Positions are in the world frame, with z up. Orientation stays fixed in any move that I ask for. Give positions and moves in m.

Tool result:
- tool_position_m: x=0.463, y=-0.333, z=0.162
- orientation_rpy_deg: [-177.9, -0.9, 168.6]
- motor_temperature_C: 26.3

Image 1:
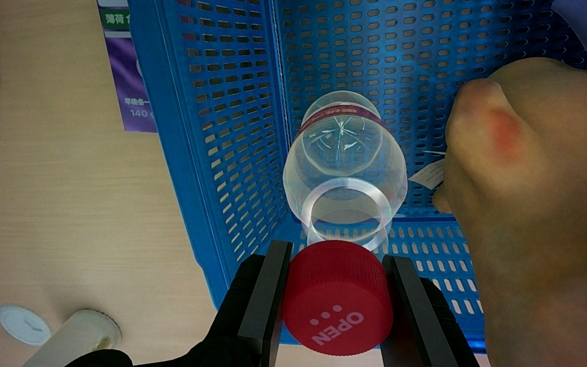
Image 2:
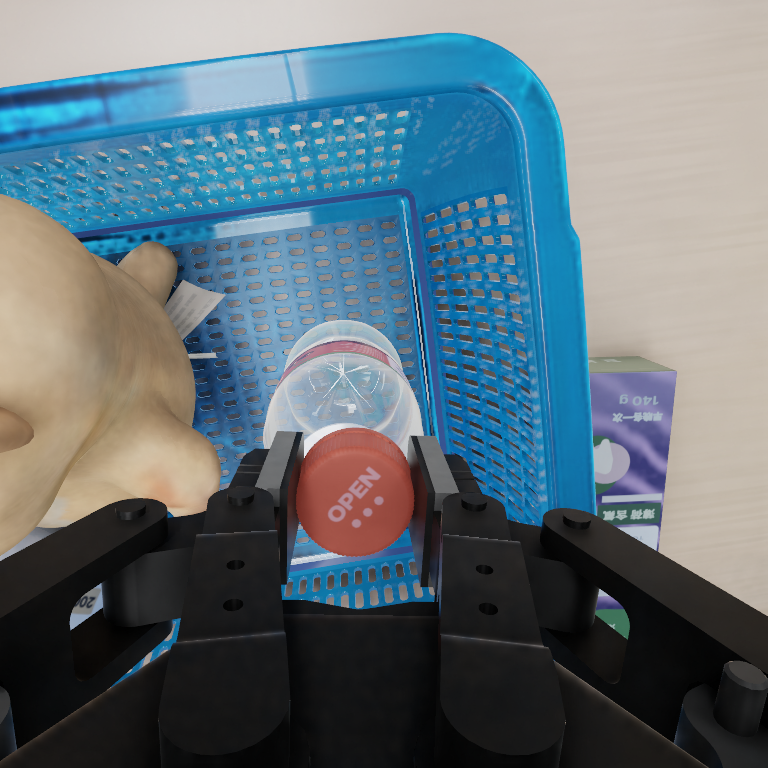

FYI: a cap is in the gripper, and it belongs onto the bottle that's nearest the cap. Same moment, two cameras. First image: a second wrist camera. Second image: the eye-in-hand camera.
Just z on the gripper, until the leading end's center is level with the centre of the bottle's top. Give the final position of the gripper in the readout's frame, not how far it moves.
x=0.463, y=-0.333, z=0.140
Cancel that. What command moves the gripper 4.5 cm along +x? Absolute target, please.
x=0.508, y=-0.333, z=0.162
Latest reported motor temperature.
26.3 C
